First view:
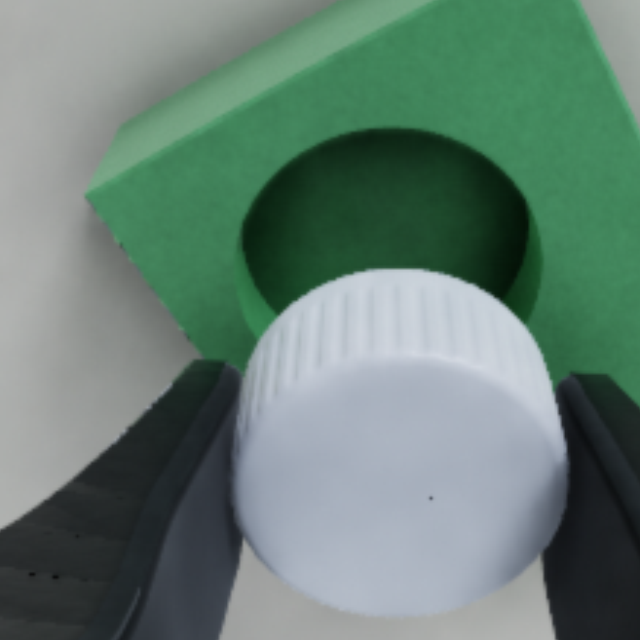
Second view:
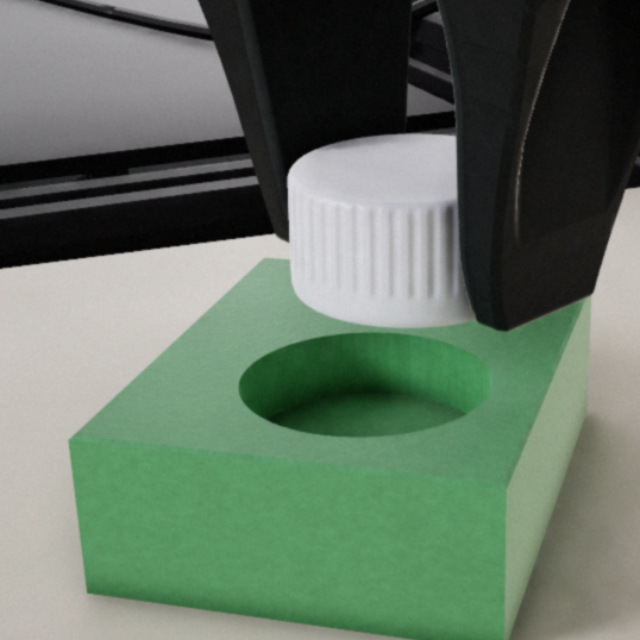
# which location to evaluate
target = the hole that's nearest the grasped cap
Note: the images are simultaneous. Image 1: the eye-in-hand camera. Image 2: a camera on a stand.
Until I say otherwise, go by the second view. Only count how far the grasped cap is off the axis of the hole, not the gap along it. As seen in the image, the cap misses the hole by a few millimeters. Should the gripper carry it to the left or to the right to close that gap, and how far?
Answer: To the left, 7 mm
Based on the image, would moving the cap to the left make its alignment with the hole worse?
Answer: No
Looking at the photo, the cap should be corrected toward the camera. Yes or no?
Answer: Yes
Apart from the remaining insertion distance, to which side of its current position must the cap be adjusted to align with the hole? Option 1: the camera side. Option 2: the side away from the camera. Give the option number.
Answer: 1
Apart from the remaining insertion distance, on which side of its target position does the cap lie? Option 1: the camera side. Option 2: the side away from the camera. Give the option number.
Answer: 2
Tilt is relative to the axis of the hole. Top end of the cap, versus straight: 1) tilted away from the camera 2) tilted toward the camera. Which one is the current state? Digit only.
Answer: 2
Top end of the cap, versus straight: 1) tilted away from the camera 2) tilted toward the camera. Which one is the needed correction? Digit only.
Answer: 1
